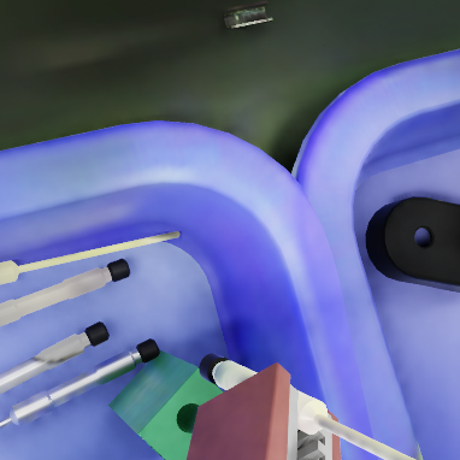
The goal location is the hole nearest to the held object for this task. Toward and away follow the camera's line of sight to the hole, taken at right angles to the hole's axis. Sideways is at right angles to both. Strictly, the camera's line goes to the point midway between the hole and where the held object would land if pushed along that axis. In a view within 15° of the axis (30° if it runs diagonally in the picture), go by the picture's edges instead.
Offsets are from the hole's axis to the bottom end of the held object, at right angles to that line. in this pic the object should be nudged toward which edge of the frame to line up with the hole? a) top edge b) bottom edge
b
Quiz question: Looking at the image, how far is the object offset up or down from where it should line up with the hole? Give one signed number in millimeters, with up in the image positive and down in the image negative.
+12 mm
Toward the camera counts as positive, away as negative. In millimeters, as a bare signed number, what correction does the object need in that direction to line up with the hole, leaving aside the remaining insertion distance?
-10
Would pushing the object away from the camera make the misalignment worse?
No
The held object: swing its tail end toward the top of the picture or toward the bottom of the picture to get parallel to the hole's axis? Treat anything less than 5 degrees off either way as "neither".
neither
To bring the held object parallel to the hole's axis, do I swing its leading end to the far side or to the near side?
far side
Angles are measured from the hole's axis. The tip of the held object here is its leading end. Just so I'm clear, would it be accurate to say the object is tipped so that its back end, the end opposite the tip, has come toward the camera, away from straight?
No
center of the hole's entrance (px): (190, 418)
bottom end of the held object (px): (210, 366)
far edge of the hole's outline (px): (202, 424)
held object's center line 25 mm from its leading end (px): (266, 394)
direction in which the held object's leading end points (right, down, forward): [-0.54, 0.00, 0.84]
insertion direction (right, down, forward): [-0.39, 0.11, 0.91]
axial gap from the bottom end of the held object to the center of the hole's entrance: 26 mm
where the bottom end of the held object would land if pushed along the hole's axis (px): (181, 354)
